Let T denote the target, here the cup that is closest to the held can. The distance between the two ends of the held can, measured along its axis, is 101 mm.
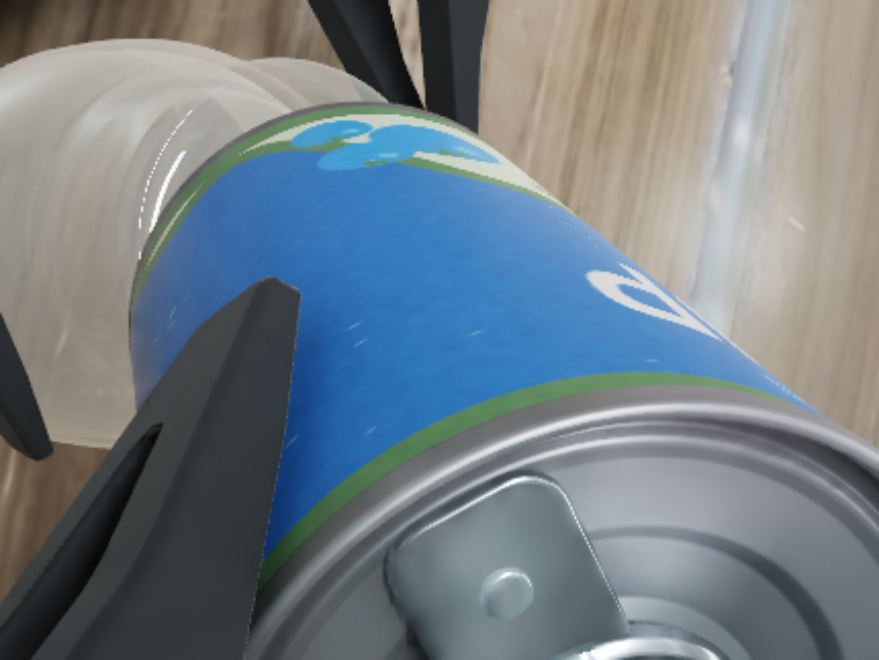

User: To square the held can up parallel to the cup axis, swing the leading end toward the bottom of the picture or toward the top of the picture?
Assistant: Down

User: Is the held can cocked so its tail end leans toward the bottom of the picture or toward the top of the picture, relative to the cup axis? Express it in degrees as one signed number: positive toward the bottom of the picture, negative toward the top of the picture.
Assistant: 19

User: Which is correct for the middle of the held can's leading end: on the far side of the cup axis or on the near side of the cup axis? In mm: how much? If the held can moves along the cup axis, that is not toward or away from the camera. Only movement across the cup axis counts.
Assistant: 4.5 mm to the near side

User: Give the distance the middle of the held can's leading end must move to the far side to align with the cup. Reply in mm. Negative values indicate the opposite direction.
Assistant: 4.5

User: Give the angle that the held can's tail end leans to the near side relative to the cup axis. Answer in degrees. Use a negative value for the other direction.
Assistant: 16

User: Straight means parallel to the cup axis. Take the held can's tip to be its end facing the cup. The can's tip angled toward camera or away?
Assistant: away

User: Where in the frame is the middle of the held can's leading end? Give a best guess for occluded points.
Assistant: (352,316)

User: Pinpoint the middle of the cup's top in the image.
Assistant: (299,239)

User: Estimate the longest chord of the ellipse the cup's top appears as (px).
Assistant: 354

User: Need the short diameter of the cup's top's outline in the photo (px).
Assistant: 319

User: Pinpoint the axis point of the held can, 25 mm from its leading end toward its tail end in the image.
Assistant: (390,386)

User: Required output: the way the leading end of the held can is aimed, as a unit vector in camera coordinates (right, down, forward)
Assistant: [-0.21, -0.26, 0.94]

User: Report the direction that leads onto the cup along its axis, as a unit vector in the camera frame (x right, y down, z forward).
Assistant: [-0.49, 0.05, 0.87]

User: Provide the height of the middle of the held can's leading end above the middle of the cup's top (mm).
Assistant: 27.7

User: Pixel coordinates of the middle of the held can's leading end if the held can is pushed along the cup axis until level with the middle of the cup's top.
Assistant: (272,309)
